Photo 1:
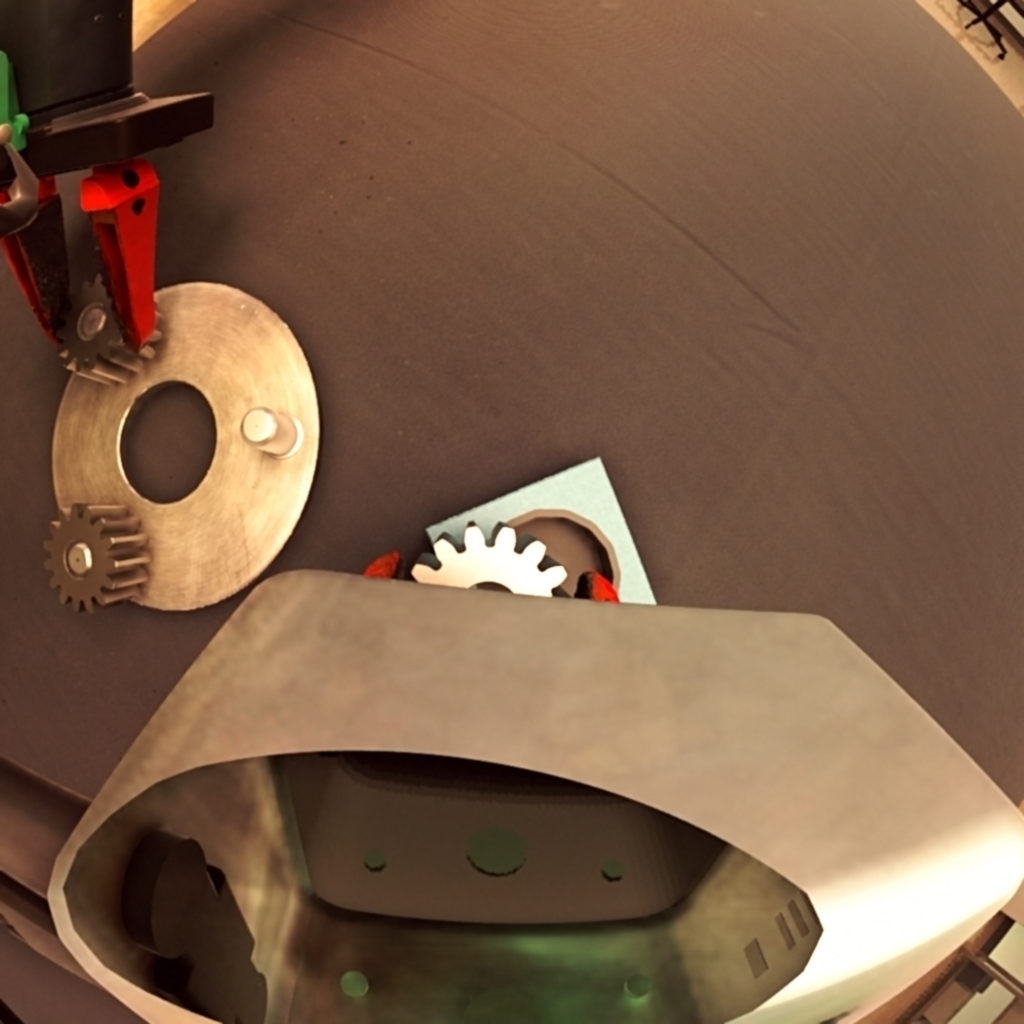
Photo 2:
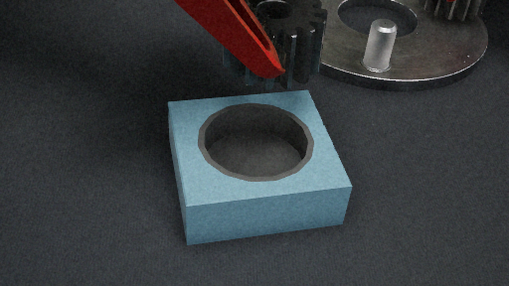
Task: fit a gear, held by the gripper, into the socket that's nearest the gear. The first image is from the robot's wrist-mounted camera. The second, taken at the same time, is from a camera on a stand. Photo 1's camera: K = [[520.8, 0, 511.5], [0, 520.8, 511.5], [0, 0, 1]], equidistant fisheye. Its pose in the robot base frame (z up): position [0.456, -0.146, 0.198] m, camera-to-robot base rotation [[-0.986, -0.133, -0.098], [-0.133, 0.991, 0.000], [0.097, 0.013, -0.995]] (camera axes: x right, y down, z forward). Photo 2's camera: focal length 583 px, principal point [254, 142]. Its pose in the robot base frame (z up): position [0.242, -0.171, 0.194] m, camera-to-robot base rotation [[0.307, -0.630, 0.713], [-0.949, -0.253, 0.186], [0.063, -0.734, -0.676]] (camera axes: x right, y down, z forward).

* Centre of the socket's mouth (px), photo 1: [549, 582]
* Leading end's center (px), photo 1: [484, 593]
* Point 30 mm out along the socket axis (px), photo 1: [567, 597]
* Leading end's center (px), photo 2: [271, 61]
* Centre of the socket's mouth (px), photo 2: [256, 139]
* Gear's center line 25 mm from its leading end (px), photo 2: [275, 9]
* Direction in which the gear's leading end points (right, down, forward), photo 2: [-0.05, 0.74, 0.67]
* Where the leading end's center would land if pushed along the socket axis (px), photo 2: [266, 106]
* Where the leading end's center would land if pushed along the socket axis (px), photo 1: [481, 580]

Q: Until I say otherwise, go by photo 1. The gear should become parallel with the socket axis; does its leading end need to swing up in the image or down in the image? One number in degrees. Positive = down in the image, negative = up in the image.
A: 1

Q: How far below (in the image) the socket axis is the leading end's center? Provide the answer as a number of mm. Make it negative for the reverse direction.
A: -0.9

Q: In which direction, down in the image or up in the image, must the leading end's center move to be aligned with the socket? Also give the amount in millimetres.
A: Down, 0.9 mm

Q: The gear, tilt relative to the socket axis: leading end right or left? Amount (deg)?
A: Right, 1°

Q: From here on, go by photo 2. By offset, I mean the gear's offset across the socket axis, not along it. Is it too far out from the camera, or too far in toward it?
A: Too far out from the camera, 23.0 mm.

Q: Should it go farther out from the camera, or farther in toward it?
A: Farther in toward the camera, 23.0 mm.
